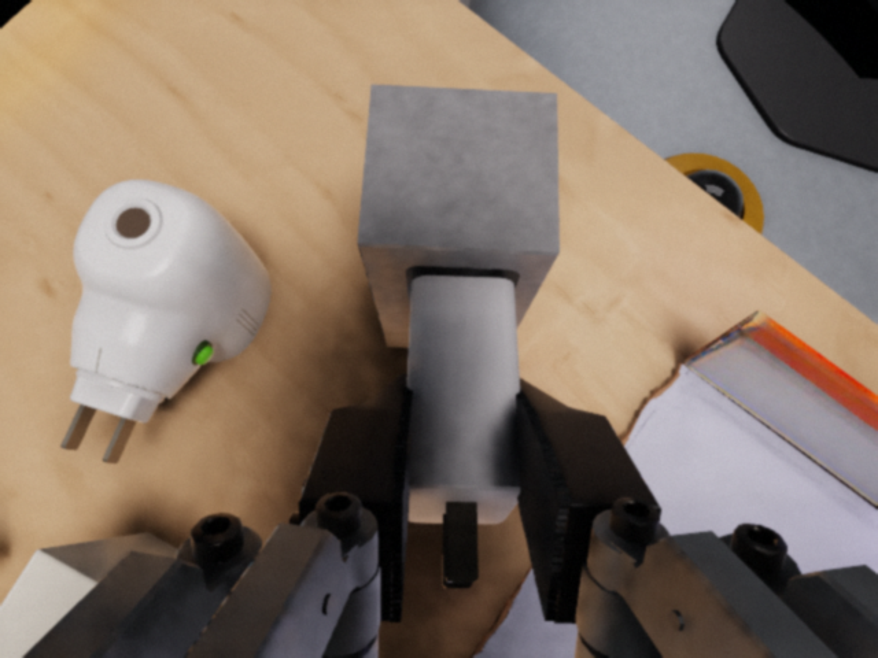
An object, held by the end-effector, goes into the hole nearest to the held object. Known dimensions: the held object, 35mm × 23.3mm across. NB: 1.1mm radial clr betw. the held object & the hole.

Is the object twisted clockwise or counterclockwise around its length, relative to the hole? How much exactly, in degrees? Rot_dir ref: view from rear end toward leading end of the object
clockwise, 1 degree
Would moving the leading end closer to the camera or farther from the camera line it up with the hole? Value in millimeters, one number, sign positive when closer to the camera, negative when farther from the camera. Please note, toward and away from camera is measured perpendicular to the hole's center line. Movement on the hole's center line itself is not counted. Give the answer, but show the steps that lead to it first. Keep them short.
Leading end at (458, 312), hole at (459, 295)
Gap along the axis ≈ 4.2 mm
Pushed straight in, it lands at (458, 296)
Its miss has a component of 1.3 px farther from the camera
Scale that way ≈ 1.31 px/mm
Offset = 1.3 / 1.31 = 1.0 mm
So: 1.0
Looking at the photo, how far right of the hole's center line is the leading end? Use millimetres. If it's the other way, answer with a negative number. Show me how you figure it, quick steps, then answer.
Leading end at (458, 312), hole at (459, 295)
Gap along the axis ≈ 4.2 mm
Pushed straight in, it lands at (458, 296)
Its miss has a component of 0.4 px left
Scale that way ≈ 4.02 px/mm
Offset = 0.4 / 4.02 = 0.1 mm
So: -0.1
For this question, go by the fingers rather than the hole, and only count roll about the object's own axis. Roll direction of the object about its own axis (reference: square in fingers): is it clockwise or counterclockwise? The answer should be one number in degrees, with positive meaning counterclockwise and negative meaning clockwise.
-1
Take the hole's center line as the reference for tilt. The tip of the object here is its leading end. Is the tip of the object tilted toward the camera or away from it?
away
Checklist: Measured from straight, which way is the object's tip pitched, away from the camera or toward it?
The tip is pitched 13° away from the camera.
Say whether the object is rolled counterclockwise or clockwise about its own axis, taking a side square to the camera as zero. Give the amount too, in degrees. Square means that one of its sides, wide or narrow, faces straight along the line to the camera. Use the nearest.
clockwise, 4 degrees
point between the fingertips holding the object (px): (458, 385)
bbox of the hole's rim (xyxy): [404, 264, 522, 319]
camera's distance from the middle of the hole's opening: 14.3 cm
